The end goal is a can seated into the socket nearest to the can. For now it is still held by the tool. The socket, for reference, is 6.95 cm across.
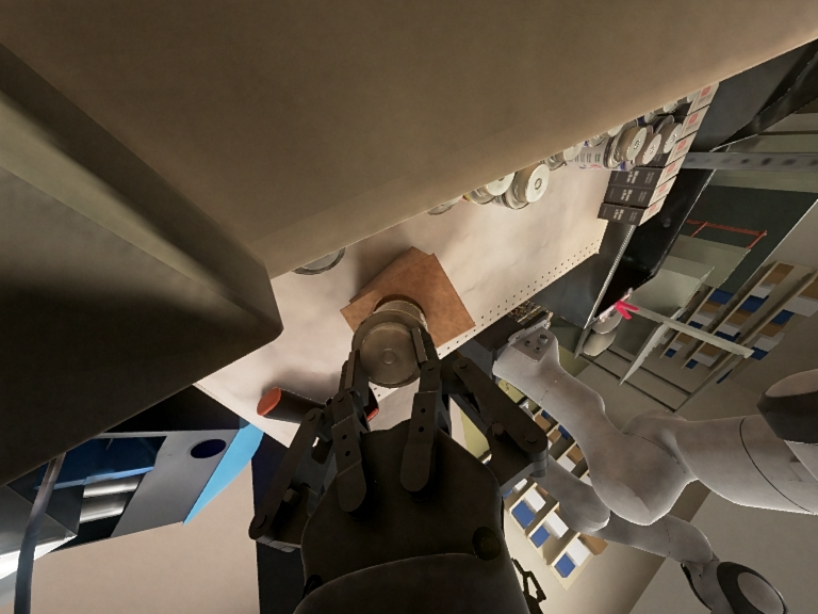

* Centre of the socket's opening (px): (396, 324)
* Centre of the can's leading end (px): (398, 328)
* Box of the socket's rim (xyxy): [367, 294, 426, 352]
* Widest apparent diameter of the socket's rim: 60 px
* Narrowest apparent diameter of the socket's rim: 58 px
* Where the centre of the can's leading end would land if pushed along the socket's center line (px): (399, 327)
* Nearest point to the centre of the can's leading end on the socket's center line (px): (396, 324)
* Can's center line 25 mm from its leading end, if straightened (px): (396, 334)
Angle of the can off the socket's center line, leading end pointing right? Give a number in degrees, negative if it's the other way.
-1
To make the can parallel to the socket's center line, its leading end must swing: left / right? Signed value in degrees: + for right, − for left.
1
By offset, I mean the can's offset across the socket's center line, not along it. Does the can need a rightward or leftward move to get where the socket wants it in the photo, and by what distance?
Leftward, 2.8 mm
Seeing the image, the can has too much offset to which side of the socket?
The right
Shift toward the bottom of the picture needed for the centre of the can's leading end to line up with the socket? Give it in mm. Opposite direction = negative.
-4.3
